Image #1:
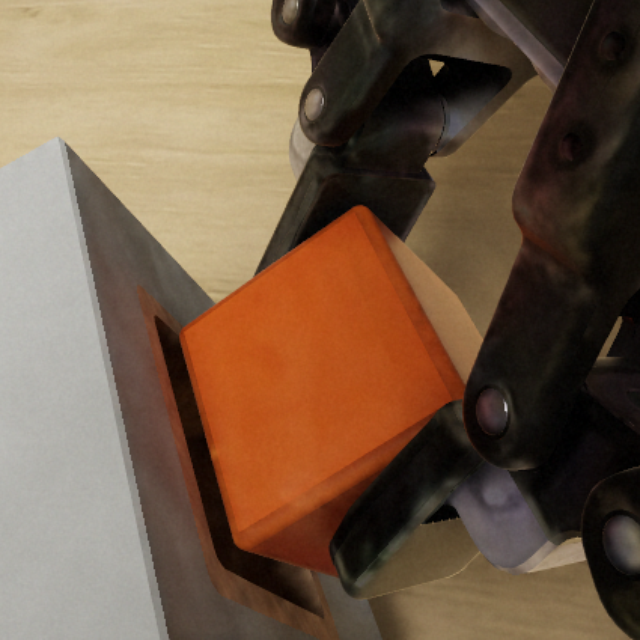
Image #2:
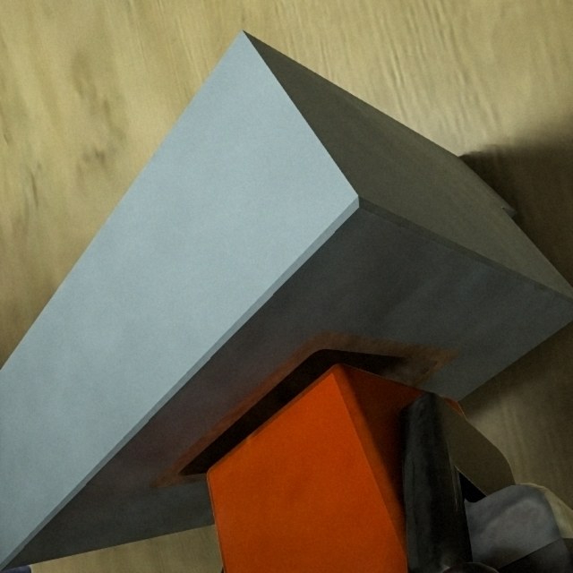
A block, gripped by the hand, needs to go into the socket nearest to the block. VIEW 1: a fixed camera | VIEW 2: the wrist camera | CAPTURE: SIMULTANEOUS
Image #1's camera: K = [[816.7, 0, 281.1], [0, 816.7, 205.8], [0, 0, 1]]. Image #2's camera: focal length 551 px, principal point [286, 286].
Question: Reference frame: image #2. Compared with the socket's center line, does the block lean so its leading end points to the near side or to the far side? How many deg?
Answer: far side, 9°
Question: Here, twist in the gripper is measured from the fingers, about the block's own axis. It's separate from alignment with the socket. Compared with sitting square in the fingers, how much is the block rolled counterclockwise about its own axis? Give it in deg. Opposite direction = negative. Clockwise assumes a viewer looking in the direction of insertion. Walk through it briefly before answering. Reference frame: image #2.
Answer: Across its leading end, its midline runs from [274, 476] to [404, 378]
Square in the fingers, that would run from [273, 476] to [404, 379]
So it's rolled about 1° counterclockwise
Final answer: 1
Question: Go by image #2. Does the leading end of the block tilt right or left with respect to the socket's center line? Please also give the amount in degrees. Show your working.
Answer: Leading end at [334, 431]
20 mm back along its center line: [369, 528]
If it were straight, that would be at [381, 526]
The difference has a component of 11.7 px left
At about 5.39 px/mm, that's 11.7 / 5.39 = 2.2 mm
Its rear end leans asin(2.2 / 20) = 6° that way, so its leading end points right
Final answer: right, 6°
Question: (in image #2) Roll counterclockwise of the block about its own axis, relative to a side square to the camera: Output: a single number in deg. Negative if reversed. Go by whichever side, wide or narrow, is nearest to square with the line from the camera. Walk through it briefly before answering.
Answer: Across its leading end, its midline runs from [274, 476] to [404, 378]
Square to the camera, that would run from [245, 464] to [422, 398]
So it's rolled about 35° counterclockwise
Final answer: 35
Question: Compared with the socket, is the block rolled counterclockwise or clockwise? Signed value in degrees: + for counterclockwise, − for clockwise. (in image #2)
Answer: -1
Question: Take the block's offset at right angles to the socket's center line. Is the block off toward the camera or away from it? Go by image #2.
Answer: away
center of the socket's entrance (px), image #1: [240, 468]
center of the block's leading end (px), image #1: [268, 461]
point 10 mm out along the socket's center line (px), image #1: [293, 441]
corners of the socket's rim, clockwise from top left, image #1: [151, 310], [255, 406], [327, 621], [218, 565]
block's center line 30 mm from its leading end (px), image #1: [415, 369]
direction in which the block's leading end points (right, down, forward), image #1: [-0.79, 0.57, 0.23]
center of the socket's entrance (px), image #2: [314, 416]
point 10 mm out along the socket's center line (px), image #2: [336, 460]
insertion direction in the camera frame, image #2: [-0.40, -0.76, 0.52]
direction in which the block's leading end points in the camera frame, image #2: [-0.27, -0.72, 0.65]
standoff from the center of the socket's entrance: 4.0 mm
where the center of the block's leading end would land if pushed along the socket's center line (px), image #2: [325, 414]
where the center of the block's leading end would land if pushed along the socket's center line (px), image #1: [247, 471]
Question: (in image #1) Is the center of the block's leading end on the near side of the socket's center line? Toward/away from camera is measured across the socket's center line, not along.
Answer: no
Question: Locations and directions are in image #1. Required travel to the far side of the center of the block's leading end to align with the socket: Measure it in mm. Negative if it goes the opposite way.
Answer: -3.1
